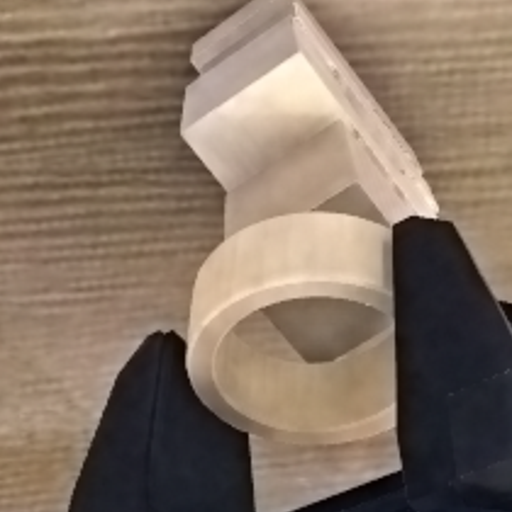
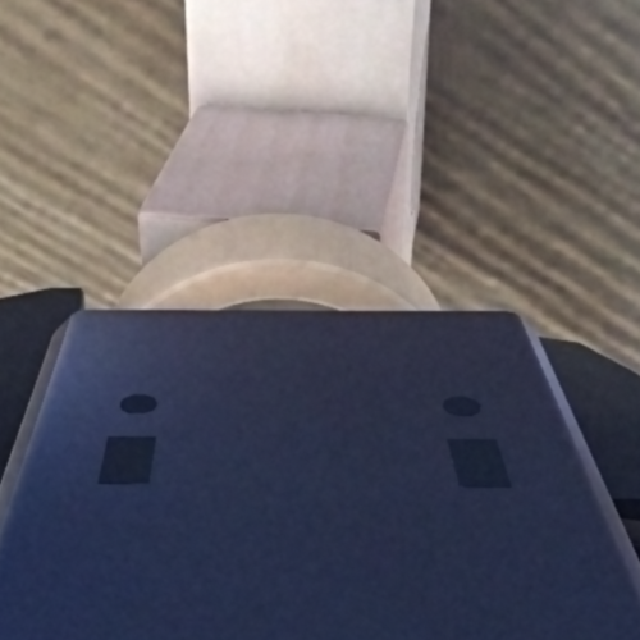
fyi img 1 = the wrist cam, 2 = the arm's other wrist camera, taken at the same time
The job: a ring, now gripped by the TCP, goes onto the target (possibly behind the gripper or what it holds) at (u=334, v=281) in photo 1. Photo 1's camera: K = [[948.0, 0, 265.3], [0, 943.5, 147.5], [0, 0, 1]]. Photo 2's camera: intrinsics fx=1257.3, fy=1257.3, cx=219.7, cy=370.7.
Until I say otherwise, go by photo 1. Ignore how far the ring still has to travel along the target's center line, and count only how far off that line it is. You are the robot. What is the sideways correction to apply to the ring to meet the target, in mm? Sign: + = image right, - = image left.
+4.2 mm
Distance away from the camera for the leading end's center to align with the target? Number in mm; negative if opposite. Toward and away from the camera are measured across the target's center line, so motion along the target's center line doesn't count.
1.0
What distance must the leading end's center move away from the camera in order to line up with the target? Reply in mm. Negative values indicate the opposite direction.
1.0
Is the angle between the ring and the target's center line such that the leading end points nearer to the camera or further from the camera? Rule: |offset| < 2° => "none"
Nearer
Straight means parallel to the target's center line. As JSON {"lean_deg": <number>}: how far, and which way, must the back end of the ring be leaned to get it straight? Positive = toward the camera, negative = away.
{"lean_deg": 15}
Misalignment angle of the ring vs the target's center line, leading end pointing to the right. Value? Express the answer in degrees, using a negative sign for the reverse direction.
5
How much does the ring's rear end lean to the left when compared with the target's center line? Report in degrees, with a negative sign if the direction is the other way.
5
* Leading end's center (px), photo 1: (313, 301)
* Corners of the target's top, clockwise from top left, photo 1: (220, 267), (357, 178), (446, 296), (313, 376)
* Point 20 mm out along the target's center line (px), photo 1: (346, 345)
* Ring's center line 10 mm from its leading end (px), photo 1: (314, 347)
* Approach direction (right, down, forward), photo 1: [-0.03, -0.38, 0.92]
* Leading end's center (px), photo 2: (275, 382)
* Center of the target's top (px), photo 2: (258, 326)
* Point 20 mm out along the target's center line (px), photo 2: (222, 428)
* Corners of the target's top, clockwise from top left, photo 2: (133, 209), (385, 230), (374, 434), (149, 408)
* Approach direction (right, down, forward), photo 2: [0.22, -0.58, 0.79]
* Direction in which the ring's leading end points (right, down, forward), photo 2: [0.03, -0.42, 0.91]
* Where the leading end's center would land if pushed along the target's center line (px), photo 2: (286, 348)
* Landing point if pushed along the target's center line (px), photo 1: (310, 280)
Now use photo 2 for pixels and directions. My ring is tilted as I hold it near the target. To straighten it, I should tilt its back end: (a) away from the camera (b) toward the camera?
a
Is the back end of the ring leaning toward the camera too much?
Yes
